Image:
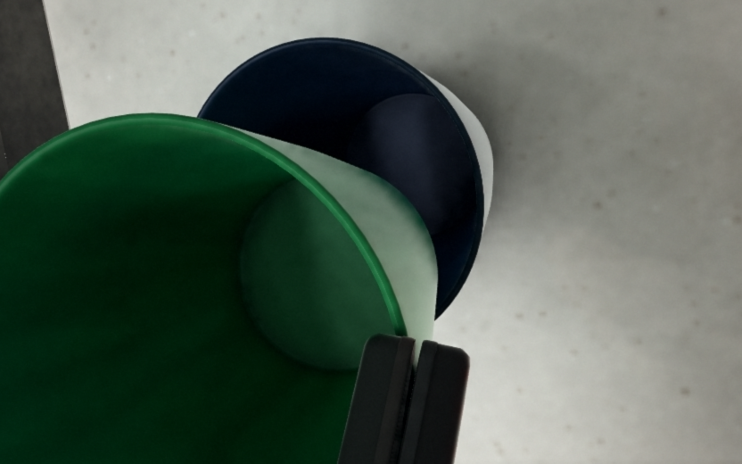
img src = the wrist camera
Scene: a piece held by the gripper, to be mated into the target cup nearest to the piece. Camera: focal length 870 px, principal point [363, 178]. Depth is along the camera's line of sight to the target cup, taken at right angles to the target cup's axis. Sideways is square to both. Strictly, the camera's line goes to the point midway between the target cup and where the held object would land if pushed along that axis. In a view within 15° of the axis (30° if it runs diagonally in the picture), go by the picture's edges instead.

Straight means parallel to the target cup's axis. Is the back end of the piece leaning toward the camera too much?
Yes
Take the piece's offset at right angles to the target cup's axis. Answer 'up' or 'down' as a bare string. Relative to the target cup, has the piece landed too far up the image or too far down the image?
down
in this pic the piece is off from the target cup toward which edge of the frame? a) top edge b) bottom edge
b
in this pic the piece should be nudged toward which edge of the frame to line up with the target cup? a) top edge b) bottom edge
a
